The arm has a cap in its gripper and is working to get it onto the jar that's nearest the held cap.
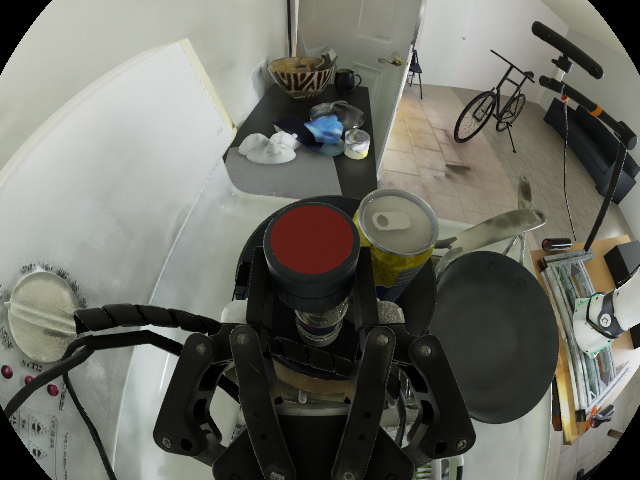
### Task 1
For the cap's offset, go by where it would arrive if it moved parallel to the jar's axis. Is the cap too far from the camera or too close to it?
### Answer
Too close to the camera, by 4.9 mm.

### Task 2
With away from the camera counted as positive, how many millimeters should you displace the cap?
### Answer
4.9 mm

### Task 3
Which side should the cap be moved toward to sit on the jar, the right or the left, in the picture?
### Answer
right

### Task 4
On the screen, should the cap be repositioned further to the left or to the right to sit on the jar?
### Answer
It should be repositioned further to the right.
